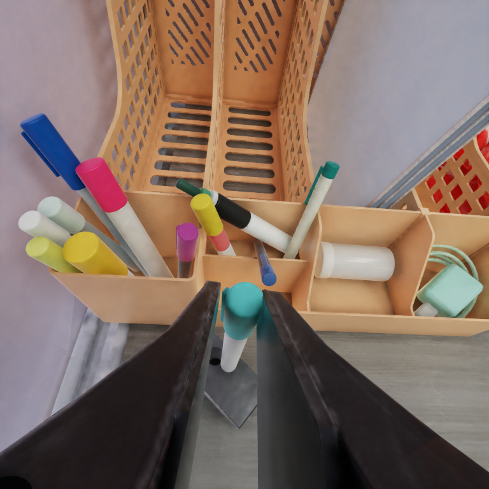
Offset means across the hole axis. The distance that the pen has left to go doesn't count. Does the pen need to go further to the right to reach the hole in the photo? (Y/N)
N
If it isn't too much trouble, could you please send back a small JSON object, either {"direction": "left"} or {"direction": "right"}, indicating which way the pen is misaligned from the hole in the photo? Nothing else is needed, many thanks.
{"direction": "right"}
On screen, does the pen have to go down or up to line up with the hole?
Up
